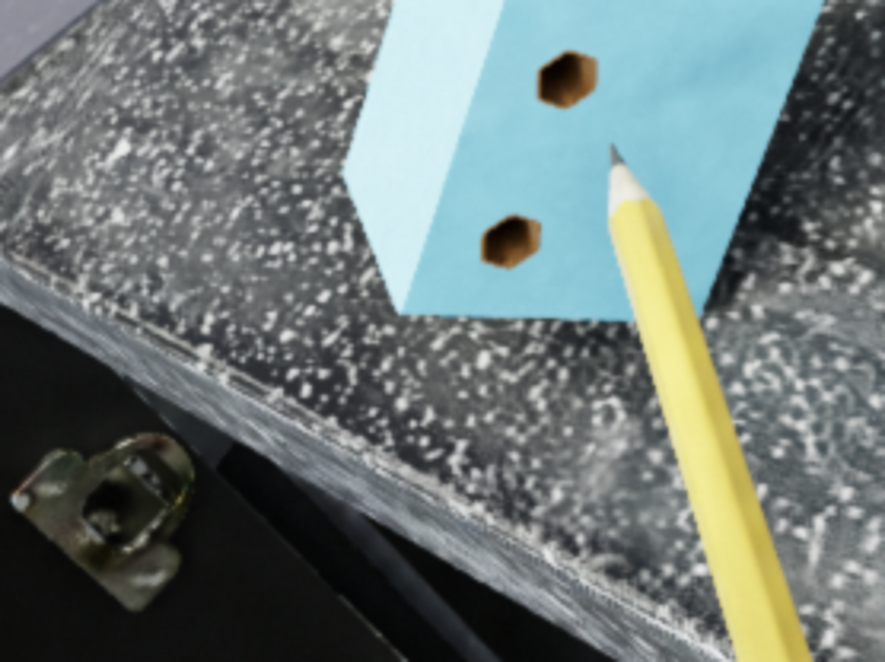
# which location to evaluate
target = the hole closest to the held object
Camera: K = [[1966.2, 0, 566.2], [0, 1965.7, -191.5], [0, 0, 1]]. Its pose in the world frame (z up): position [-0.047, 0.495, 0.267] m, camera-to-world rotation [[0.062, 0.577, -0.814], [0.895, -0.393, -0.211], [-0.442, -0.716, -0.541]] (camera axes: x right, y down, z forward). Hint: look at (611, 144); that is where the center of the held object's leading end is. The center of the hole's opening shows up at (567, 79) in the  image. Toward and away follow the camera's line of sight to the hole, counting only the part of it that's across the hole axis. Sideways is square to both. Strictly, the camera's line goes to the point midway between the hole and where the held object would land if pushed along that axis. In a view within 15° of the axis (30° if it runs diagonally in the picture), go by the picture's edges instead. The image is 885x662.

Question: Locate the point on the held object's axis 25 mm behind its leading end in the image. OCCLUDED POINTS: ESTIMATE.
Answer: (652, 273)
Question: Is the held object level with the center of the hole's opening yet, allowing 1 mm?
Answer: no
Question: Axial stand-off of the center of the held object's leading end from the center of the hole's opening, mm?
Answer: 7 mm
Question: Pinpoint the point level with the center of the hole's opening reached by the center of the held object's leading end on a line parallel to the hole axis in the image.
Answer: (594, 117)
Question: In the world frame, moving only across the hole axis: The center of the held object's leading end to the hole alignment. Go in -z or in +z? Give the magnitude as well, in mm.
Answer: 8 mm +z
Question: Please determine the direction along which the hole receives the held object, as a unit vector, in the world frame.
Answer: [-0.95, -0.30, 0.00]
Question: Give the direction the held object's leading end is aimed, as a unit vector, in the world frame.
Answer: [-0.99, -0.15, -0.02]
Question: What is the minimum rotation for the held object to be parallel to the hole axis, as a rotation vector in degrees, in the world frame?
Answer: [0, 1, 9]
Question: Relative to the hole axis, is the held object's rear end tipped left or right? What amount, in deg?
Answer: 9° left
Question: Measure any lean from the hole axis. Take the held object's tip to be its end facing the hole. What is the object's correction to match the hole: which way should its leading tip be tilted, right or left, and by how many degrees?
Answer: Left, 9 degrees
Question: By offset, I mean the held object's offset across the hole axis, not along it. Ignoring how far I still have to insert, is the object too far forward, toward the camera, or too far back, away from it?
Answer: It's too far back.
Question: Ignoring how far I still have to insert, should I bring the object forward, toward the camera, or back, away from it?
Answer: I should bring it forward.
